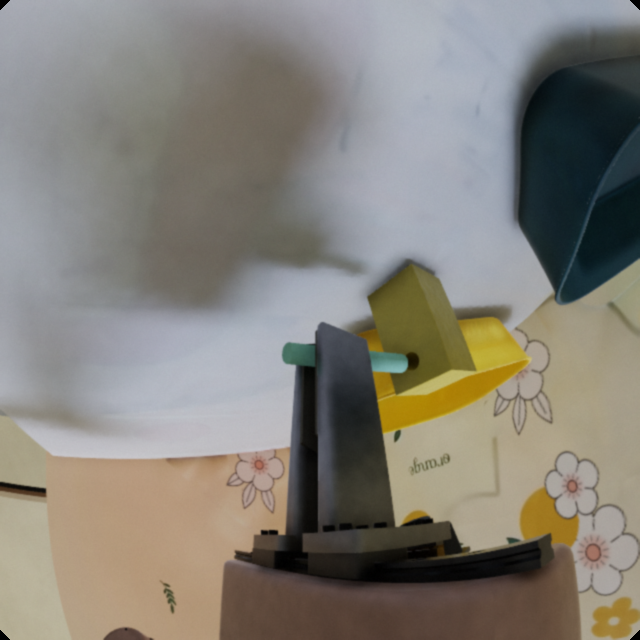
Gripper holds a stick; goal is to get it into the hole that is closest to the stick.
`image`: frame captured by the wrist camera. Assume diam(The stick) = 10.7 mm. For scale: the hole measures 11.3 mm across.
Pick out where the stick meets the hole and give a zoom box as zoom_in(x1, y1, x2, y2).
zoom_in(370, 310, 470, 410)
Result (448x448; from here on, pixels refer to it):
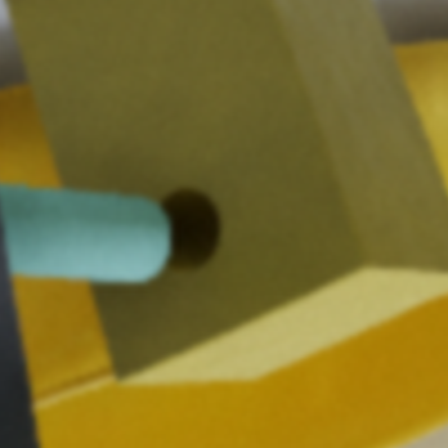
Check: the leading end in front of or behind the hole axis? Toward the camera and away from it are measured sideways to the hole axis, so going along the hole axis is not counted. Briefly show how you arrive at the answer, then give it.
Leading end at (139, 239), hole at (185, 230)
Gap along the axis ≈ 13.0 mm
Pushed straight in, it lands at (195, 245)
Its miss has a component of 12.4 px toward the viewer
Scale that way ≈ 6.12 px/mm
Offset = 12.4 / 6.12 = 2.0 mm
Answer: in front
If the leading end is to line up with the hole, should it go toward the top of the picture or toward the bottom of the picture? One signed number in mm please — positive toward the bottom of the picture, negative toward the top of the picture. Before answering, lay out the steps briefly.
Leading end at (139, 239), hole at (185, 230)
Gap along the axis ≈ 13.0 mm
Pushed straight in, it lands at (195, 245)
Its miss has a component of 13.9 px toward the bottom of the picture
Scale that way ≈ 7.48 px/mm
Offset = 13.9 / 7.48 = 1.9 mm
Answer: -1.9
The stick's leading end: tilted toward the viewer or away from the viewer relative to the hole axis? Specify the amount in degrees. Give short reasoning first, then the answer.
Leading end at (139, 239)
20 mm back along its center line: (29, 231)
If it were straight, that would be at (38, 229)
The difference has a component of 9.2 px away from the viewer
At about 6.55 px/mm, that's 9.2 / 6.55 = 1.4 mm
Its tail end leans asin(1.4 / 20) = 4° that way, so its leading end points toward the viewer
Answer: toward, 4°
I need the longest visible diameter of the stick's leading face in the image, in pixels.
85 px
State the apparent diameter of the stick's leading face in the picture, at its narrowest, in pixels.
64 px
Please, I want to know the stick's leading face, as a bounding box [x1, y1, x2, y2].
[107, 197, 172, 282]
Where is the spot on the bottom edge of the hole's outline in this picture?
(180, 272)
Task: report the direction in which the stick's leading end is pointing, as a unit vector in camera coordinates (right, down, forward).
[0.82, 0.15, 0.56]
